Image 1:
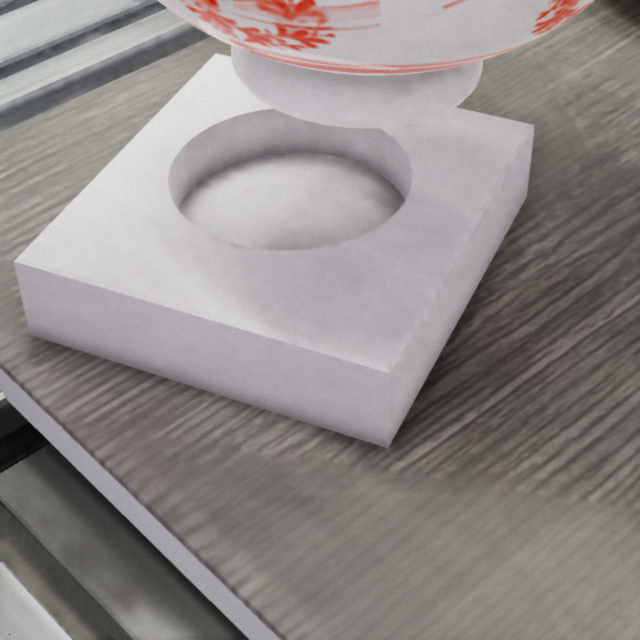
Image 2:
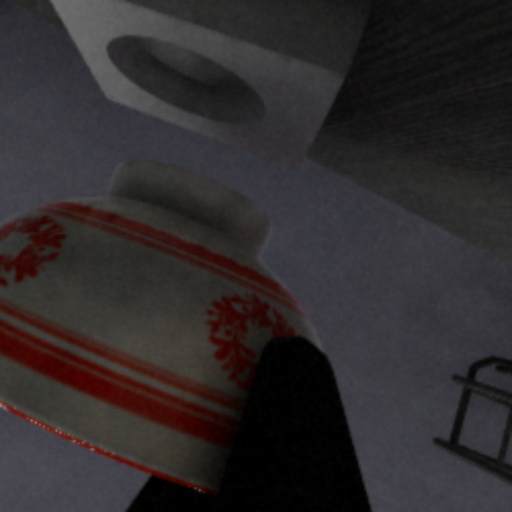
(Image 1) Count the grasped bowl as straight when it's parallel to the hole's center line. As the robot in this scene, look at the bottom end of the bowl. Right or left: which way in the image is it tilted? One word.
left
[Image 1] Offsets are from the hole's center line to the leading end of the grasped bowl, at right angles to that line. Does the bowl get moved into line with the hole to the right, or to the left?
left
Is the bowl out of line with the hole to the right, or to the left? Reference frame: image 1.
right
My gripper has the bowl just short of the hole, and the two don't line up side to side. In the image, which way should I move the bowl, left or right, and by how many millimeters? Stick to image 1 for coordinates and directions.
Left, 14.0 mm
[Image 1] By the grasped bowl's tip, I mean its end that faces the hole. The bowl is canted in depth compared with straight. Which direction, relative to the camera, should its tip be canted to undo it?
Away from the camera
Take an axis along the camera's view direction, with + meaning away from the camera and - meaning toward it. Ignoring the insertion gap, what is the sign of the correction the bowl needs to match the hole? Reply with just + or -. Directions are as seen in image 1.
+
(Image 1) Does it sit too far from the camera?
No.
